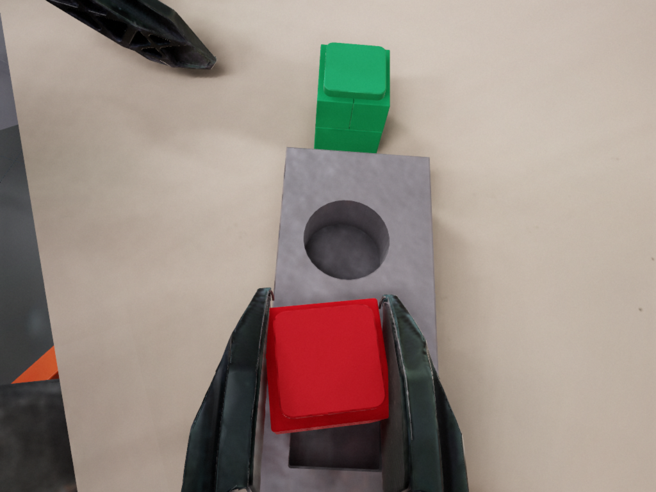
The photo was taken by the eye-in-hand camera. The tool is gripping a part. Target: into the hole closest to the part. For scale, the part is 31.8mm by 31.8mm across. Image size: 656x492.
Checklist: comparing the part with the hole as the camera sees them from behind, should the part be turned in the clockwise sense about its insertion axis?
Yes

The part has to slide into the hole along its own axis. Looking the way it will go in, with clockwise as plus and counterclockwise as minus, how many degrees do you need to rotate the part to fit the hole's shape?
+9°

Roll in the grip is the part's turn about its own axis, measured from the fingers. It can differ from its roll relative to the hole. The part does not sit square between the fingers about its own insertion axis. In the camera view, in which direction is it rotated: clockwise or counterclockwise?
Counterclockwise

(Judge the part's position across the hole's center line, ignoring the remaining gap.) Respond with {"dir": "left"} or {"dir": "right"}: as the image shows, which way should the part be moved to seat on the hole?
{"dir": "right"}

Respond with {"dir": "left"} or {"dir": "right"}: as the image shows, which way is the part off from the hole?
{"dir": "left"}

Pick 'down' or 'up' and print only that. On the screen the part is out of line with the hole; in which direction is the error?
up
